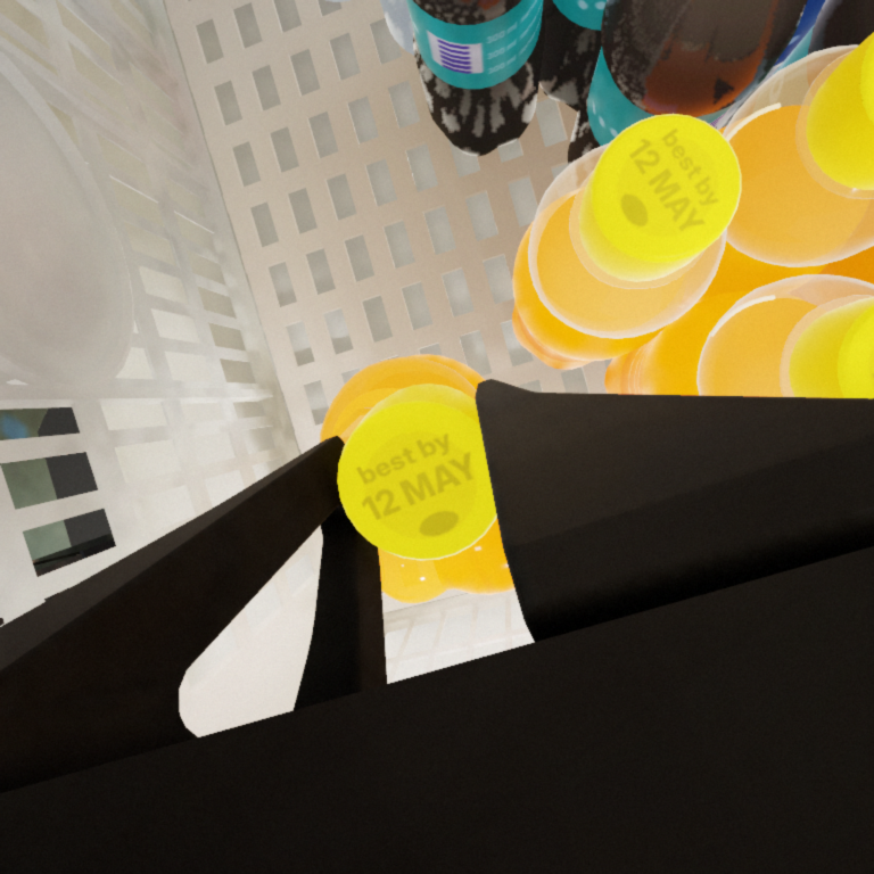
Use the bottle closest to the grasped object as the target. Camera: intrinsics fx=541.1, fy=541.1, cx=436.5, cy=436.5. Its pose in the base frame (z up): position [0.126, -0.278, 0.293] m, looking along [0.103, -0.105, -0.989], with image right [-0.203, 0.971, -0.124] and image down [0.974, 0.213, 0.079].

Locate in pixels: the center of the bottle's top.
(377, 459)
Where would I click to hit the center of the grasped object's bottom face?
(429, 453)
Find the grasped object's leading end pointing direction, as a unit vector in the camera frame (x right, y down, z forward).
[0.08, -0.25, 0.97]
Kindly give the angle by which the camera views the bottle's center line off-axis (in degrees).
15°
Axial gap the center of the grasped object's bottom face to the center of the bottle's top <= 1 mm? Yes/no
no
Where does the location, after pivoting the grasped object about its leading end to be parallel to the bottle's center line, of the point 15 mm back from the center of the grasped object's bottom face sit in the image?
(417, 463)
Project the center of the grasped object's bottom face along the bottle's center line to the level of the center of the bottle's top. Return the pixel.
(435, 449)
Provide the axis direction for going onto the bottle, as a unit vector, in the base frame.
[0.00, 0.00, -1.00]
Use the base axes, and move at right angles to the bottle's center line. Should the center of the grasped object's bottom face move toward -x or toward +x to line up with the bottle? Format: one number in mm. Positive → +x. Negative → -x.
5
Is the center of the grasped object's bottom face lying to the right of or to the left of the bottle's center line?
right
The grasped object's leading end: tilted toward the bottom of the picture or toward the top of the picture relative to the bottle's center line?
up
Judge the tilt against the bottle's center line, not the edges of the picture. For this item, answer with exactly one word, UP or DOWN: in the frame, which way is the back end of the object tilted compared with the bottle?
DOWN
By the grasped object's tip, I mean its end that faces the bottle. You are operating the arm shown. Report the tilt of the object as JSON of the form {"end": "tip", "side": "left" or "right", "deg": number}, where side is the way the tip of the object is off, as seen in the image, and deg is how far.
{"end": "tip", "side": "left", "deg": 3}
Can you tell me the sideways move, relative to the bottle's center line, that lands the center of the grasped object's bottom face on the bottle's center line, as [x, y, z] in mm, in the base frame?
[4.9, -11.8, 0.0]
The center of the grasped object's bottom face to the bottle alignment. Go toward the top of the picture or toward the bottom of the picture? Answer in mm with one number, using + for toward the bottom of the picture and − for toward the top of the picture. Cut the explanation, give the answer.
2
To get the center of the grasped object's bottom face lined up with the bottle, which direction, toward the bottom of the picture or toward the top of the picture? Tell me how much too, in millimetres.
down, 2 mm
